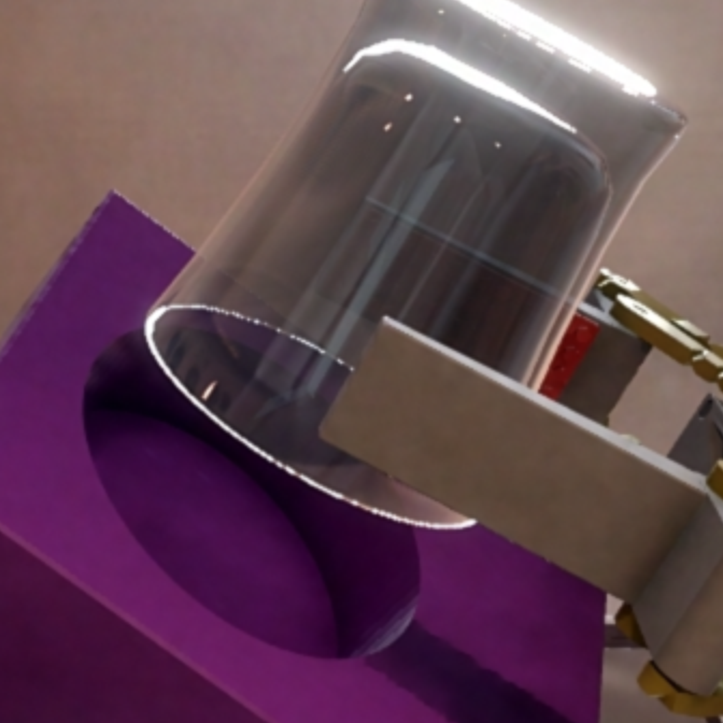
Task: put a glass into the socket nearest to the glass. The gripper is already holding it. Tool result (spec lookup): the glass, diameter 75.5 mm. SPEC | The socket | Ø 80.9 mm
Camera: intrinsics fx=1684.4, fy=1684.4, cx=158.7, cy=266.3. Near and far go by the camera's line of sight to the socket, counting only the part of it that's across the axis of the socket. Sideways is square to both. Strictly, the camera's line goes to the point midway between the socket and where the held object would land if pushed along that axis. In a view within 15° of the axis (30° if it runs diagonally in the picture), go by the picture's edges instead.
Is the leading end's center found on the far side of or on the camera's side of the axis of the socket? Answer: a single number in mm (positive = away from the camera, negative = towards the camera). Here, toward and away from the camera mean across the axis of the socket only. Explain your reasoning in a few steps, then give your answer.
Leading end at (315, 410), socket at (257, 481)
Gap along the axis ≈ 19.2 mm
Pushed straight in, it lands at (259, 468)
Its miss has a component of 10.7 px away from the camera
Scale that way ≈ 2.86 px/mm
Offset = 10.7 / 2.86 = 3.7 mm
So: 3.7

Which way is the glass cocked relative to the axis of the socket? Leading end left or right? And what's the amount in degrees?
Right, 13°

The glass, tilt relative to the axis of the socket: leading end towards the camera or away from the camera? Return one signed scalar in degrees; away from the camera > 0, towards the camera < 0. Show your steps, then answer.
If it were straight, the glass would be seen about 58° from end-on
It's seen about 72° from end-on
Its tail end leans 72 - 58 = 14° away from the camera, so its leading end points towards the camera
So: -14

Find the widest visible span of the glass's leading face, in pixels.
393 px

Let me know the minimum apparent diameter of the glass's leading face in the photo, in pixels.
122 px

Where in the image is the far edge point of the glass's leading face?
(362, 374)

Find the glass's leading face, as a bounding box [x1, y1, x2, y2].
[143, 304, 485, 530]

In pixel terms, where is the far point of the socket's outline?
(330, 404)

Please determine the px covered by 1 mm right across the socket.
5.1

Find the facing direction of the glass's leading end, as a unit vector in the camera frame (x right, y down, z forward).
[-0.45, 0.85, 0.28]

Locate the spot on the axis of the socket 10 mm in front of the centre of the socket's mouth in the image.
(286, 451)

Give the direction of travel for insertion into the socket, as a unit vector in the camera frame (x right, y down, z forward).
[-0.54, 0.66, 0.53]

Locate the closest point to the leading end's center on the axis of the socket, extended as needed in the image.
(313, 422)

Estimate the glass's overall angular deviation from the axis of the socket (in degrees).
18°
